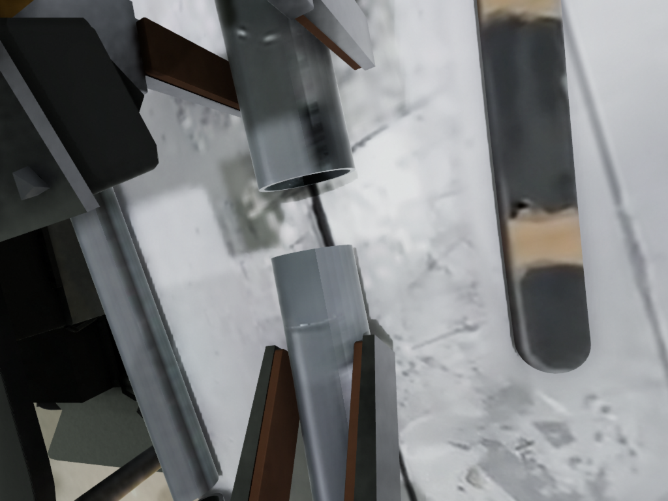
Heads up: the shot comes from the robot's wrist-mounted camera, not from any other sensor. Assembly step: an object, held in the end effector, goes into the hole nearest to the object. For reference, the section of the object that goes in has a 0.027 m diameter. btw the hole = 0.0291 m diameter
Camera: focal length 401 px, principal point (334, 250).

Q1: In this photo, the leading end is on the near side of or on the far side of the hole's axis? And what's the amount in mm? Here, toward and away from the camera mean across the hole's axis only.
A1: Can't tell exactly from this view: probably between 15.0 mm to the near side and 2.0 mm to the near side. A closer look or another angle would help.
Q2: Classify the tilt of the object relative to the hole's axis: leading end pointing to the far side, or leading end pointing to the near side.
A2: far side
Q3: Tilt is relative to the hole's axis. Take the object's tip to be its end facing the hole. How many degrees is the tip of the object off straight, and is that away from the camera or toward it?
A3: 8.4°, away from the camera
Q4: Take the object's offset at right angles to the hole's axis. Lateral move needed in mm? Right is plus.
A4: 4.0 mm
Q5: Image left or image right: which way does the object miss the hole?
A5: Image left
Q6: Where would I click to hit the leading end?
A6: (311, 252)
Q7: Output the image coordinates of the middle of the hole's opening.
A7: (307, 179)
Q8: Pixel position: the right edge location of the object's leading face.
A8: (352, 245)
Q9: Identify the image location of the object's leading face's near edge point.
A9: (310, 248)
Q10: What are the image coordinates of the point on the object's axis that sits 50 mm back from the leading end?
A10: (338, 405)
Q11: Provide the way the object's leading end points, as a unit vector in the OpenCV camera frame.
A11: [-0.17, -0.98, 0.07]
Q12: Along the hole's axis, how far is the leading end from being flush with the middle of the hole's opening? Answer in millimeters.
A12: 23.8 mm
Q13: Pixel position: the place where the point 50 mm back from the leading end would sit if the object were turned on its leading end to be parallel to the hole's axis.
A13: (345, 395)
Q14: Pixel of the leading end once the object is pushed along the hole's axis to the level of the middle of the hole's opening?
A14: (295, 180)
